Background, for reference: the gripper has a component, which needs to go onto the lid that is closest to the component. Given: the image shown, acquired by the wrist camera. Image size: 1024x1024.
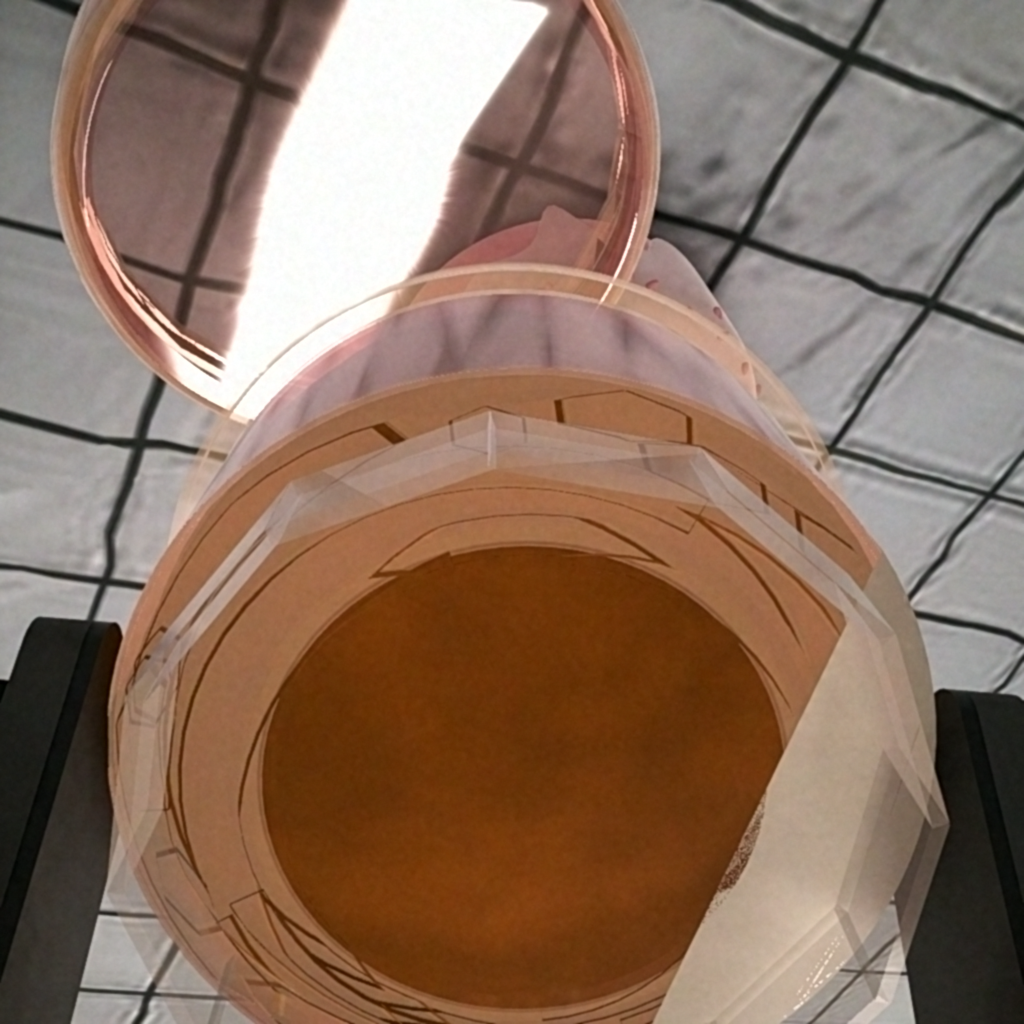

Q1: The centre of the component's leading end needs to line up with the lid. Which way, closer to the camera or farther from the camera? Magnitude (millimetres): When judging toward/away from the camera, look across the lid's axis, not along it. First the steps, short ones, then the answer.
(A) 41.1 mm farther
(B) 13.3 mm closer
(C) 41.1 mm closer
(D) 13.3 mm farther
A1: Leading end at (512, 593), lid at (372, 206)
Gap along the axis ≈ 30.4 mm
Pushed straight on, it lands at (471, 452)
Its miss has a component of 261.5 px farther from the camera
Scale that way ≈ 6.37 px/mm
Offset = 261.5 / 6.37 = 41.1 mm
=> C

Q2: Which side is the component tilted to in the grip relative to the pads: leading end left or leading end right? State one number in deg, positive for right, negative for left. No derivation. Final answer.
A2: 0

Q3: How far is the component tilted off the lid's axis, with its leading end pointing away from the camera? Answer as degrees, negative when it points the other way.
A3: 23

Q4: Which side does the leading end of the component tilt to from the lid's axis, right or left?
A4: Right
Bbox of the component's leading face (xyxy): [183, 260, 839, 876]
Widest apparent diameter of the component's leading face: 657 px
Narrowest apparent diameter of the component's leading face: 612 px
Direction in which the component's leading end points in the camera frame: [-0.02, -0.30, 0.95]
